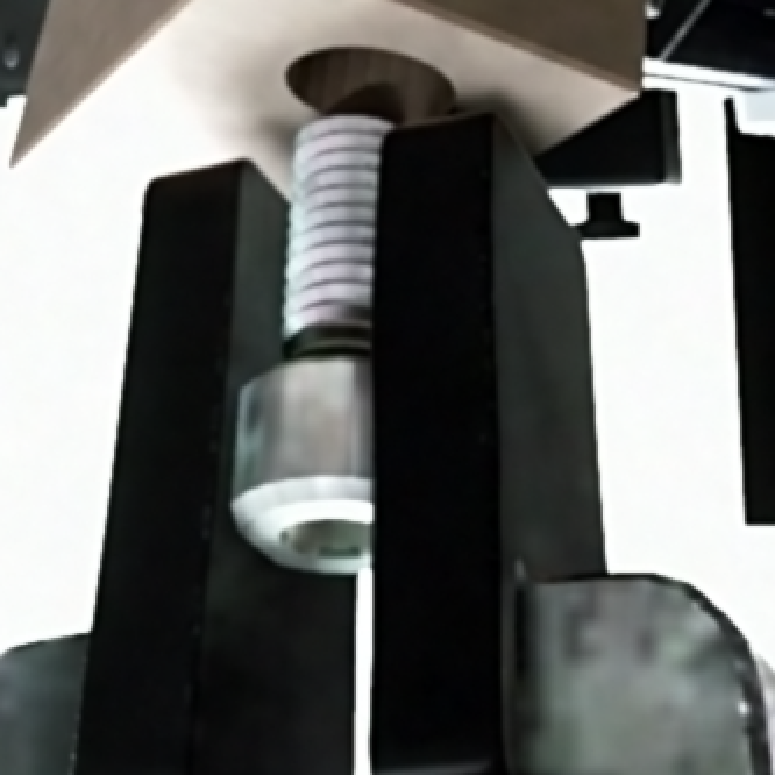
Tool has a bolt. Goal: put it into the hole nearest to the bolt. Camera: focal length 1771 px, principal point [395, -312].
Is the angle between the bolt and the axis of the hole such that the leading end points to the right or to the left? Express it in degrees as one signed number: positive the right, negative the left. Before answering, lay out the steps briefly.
Leading end at [352, 147]
20 mm back along its center line: [340, 452]
If it were straight, that would be at [309, 461]
The difference has a component of 30.1 px to the right
At about 16.96 px/mm, that's 30.1 / 16.96 = 1.8 mm
Its tail end leans asin(1.8 / 20) = 5° that way, so its leading end points to the left
Answer: -5

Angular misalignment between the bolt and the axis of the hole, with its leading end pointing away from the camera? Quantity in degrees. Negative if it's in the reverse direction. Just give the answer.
+6

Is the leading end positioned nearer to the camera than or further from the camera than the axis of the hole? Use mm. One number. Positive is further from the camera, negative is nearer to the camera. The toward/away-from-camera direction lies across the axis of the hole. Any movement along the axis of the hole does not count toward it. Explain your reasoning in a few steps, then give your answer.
Leading end at [352, 147], hole at [370, 88]
Gap along the axis ≈ 1.0 mm
Pushed straight in, it lands at [354, 132]
Its miss has a component of 46.1 px further from the camera
Scale that way ≈ 6.75 px/mm
Offset = 46.1 / 6.75 = 6.8 mm
Answer: +6.8

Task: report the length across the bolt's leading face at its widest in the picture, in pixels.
117

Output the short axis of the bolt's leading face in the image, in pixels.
60

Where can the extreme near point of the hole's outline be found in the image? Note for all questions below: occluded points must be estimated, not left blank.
[375, 47]

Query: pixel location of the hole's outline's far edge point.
[364, 125]

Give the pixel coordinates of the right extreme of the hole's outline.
[456, 100]

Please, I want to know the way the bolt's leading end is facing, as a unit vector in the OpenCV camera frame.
[0.02, -0.71, 0.70]

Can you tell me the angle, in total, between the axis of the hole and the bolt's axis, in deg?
8
